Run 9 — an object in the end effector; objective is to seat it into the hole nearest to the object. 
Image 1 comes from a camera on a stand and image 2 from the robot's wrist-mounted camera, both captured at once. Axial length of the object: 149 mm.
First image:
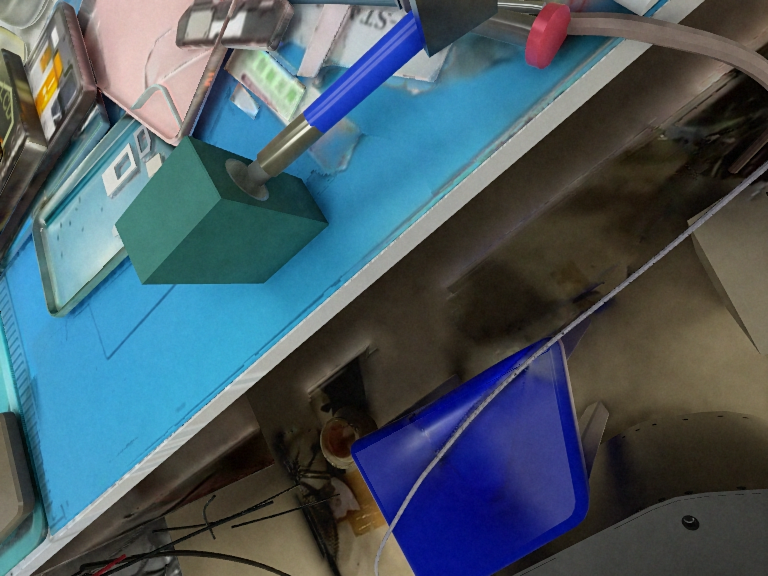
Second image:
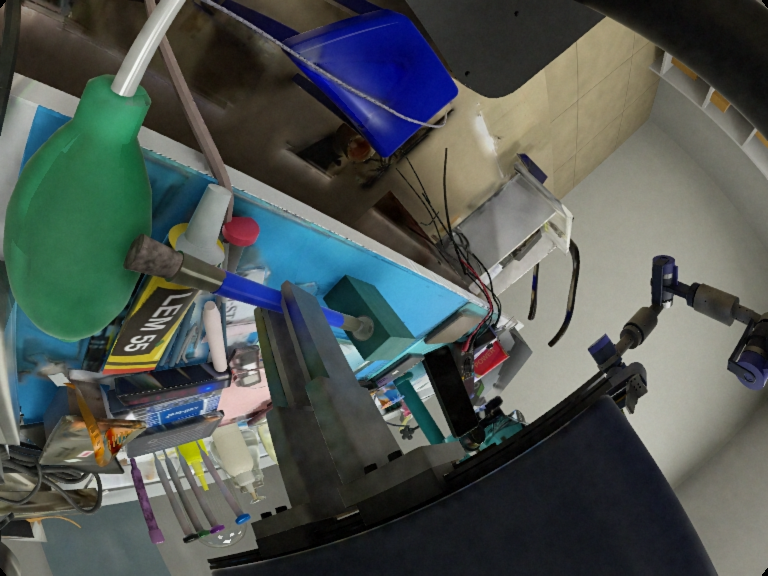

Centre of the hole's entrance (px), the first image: [247, 179]
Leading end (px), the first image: [255, 175]
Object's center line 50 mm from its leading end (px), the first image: [373, 69]
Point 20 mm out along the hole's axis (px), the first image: [288, 136]
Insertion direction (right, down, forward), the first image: [-0.74, 0.56, 0.36]
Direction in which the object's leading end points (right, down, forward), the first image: [-0.78, 0.47, 0.40]
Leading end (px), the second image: [358, 326]
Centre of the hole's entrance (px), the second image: [362, 328]
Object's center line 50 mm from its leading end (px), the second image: [315, 313]
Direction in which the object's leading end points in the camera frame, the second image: [0.36, 0.23, 0.90]
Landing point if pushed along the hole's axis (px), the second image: [359, 326]
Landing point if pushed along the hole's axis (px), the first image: [251, 179]
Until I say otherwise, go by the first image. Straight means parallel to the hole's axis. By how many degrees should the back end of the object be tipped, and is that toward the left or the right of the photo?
4°, toward the left.
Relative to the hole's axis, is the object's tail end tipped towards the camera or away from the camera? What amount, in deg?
Towards, 5°
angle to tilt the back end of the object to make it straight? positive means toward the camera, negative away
-5°
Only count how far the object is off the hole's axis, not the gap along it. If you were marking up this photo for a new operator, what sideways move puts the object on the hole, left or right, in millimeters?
Left, 1 mm
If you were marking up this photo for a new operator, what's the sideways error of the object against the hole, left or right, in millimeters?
Right, 1 mm
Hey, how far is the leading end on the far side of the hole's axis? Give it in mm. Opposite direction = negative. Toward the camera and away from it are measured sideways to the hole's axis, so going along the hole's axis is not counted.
2
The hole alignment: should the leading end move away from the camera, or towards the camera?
Towards
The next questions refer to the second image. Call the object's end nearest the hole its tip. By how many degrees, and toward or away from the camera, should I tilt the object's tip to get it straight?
5 degrees, toward the camera.
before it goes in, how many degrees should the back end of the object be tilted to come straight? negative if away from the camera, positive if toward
-5°
